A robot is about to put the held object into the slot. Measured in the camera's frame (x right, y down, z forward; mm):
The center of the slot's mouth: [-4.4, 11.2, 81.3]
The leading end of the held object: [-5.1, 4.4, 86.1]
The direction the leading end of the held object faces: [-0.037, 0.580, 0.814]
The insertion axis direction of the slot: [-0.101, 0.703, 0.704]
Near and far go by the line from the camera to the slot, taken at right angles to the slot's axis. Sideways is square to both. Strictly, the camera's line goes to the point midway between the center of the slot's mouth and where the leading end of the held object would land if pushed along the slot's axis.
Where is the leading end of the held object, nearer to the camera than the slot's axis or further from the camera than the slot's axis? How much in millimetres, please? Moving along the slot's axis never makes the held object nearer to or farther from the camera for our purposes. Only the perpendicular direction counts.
8 mm further

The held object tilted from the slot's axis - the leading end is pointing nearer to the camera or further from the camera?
Further

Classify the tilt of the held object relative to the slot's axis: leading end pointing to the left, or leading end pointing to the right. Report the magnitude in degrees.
3 degrees right

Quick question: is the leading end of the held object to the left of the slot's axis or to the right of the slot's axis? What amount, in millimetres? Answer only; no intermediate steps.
1 mm left
